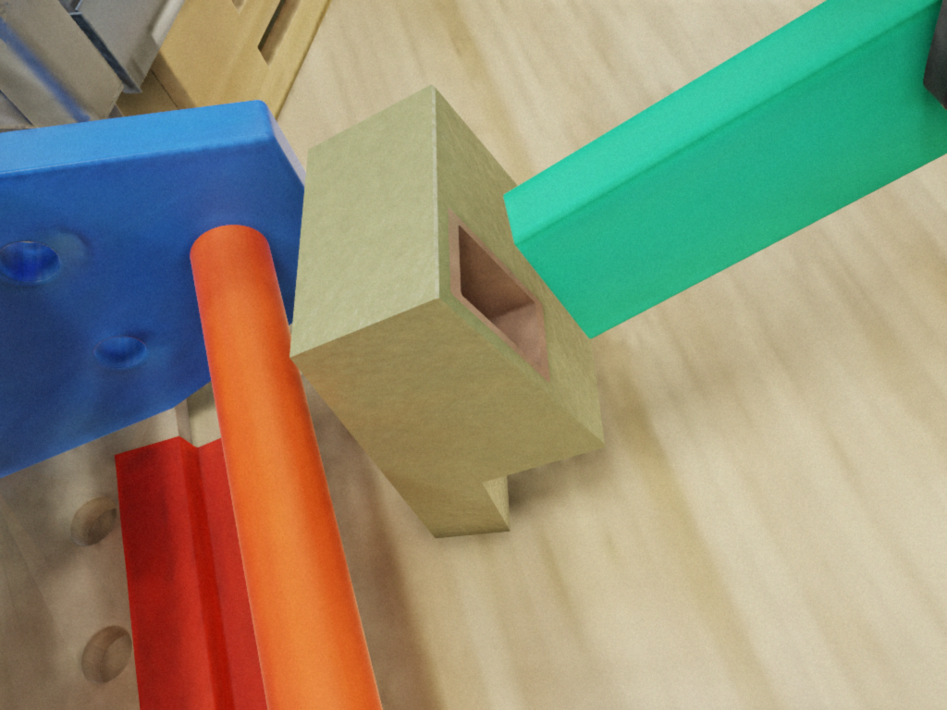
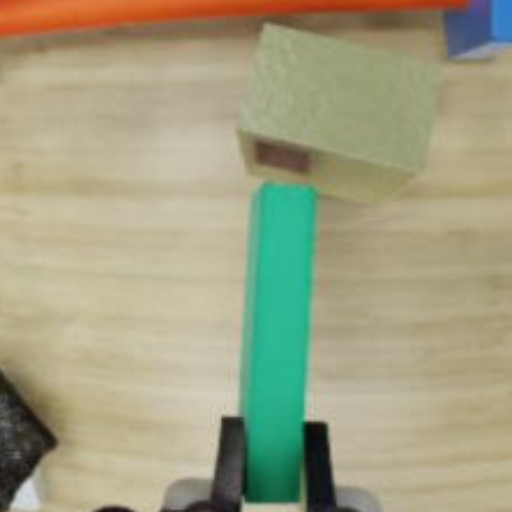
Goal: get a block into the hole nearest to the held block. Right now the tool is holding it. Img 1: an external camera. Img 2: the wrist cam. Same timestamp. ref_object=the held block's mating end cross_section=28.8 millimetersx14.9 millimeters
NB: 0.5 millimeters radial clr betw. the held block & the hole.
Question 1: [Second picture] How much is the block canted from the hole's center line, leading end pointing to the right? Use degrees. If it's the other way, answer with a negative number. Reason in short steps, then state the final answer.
Leading end at (280, 192)
50 mm back along its center line: (270, 361)
If it were straight, that would be at (239, 357)
The difference has a component of 31.3 px to the right
At about 3.47 px/mm, that's 31.3 / 3.47 = 9.0 mm
Its tail end leans asin(9.0 / 50) = 10° that way, so its leading end points to the left
Answer: -10
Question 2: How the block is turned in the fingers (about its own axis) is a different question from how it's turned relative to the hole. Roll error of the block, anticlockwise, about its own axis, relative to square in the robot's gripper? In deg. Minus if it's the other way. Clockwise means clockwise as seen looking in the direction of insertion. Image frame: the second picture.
-8
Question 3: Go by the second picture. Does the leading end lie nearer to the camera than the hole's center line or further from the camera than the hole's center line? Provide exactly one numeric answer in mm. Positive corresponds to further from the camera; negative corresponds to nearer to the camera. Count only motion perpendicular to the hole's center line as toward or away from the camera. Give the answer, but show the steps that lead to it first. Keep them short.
The second picture: leading end at (280, 192), hole at (281, 158)
The first picture: leading end at (546, 269), hole at (501, 299)
Let g be the gap along the axis, d the offset away from the second picture's camera, and s the offset to the right in the second picture
s ≈ 2.3 mm
In the second picture it looks 9.7 mm out along the axis: 0.98 g + 0.22 d = 9.7
In the first picture it looks -2.1 mm across the axis (down is positive): 0.66 d - 0.75 s = -2.1
Solving: g = 10.0 mm, d = -0.6 mm
Answer: -0.6
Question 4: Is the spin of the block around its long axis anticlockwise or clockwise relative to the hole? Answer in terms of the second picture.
clockwise
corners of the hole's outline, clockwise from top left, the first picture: (458, 223), (535, 303), (541, 368), (460, 294)
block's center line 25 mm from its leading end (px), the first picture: (669, 201)
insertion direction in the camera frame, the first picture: [-0.85, 0.31, 0.43]
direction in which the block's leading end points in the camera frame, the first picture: [-0.84, 0.45, 0.31]
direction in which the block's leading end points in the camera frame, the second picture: [0.05, -0.96, 0.26]
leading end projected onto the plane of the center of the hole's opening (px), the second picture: (288, 159)
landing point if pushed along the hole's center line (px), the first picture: (499, 287)
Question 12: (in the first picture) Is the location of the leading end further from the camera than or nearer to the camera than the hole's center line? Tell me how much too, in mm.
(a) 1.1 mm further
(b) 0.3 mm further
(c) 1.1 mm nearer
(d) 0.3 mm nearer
a
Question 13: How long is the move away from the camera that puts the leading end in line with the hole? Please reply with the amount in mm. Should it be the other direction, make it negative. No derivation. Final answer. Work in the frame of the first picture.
-1.1
